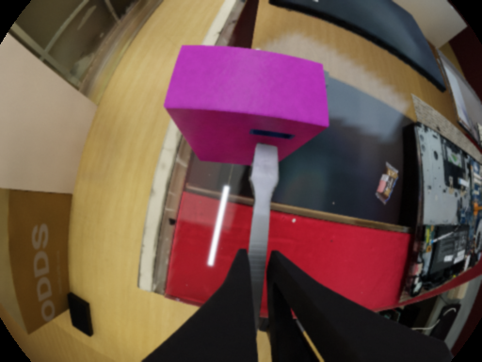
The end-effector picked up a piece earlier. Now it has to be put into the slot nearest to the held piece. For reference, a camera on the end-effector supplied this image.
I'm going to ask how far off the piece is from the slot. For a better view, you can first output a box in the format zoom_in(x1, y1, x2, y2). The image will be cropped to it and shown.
zoom_in(200, 90, 350, 240)
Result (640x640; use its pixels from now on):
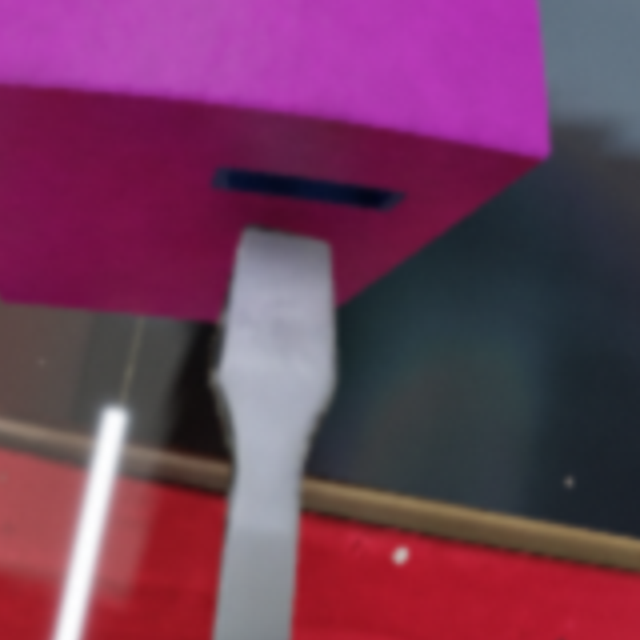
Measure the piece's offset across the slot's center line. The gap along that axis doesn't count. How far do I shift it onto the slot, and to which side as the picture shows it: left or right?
2.2 mm to the right
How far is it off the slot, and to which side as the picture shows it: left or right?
2.2 mm to the left
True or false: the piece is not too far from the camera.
False
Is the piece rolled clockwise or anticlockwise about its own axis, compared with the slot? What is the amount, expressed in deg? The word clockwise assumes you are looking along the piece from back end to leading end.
anticlockwise, 1.6 degrees
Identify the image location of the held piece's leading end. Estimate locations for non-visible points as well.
(286,227)
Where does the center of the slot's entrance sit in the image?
(308,189)
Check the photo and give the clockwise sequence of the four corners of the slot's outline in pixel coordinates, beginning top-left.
(230,169), (394,192), (378,208), (223,188)
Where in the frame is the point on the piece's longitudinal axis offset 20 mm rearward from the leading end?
(274,405)
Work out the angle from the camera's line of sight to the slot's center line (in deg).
69.7 degrees
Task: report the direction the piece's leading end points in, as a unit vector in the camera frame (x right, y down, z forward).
[0.09, -0.99, 0.11]
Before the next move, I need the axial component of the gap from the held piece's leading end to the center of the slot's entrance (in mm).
2.3 mm
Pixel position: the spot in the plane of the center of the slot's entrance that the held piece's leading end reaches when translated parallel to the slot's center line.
(287,208)
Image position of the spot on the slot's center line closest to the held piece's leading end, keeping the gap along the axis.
(307,210)
